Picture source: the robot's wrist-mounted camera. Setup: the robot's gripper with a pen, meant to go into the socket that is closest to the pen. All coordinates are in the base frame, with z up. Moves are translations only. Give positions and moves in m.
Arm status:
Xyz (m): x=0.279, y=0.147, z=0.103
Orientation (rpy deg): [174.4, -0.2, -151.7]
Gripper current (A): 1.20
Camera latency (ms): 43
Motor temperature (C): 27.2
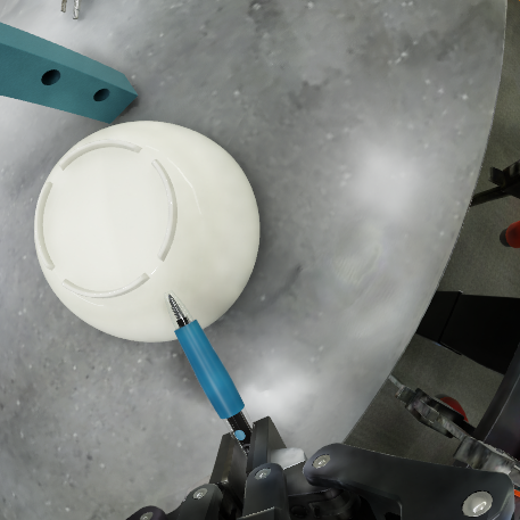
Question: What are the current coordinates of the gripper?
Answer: x=0.279, y=0.147, z=0.103

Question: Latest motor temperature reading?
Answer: 27.2 C

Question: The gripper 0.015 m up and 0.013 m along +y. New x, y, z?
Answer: x=0.279, y=0.160, z=0.118
